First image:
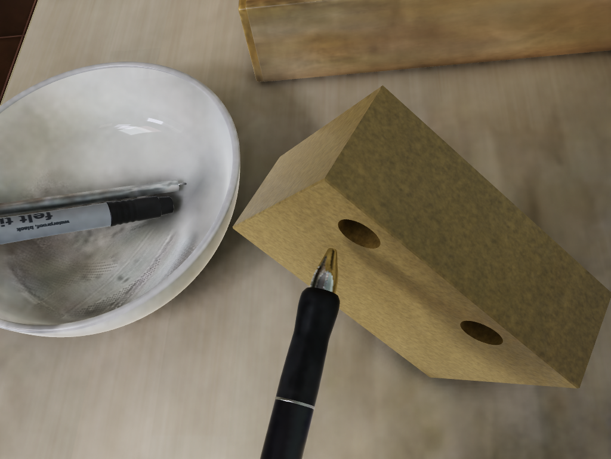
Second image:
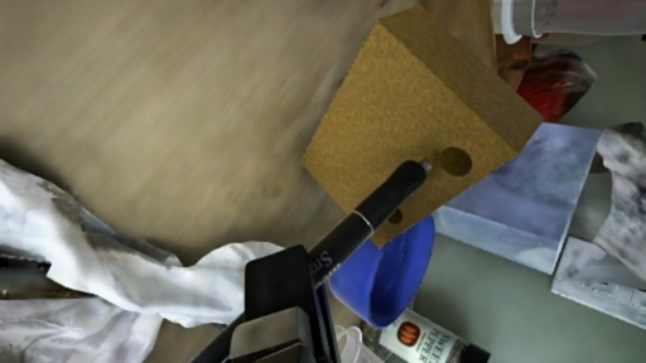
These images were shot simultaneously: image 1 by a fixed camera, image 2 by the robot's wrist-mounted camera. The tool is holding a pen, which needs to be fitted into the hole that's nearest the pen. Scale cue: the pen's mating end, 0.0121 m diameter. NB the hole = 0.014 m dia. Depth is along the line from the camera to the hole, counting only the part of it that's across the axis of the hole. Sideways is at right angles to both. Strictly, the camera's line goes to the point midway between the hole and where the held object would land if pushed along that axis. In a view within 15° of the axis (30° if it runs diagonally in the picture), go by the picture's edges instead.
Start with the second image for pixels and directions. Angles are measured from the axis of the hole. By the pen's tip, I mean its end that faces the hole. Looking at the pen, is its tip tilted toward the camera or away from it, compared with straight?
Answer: toward
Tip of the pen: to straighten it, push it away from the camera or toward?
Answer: Away
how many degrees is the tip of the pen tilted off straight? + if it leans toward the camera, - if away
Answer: +16°
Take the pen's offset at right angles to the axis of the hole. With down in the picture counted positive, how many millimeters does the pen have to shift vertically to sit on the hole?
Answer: 8.8 mm
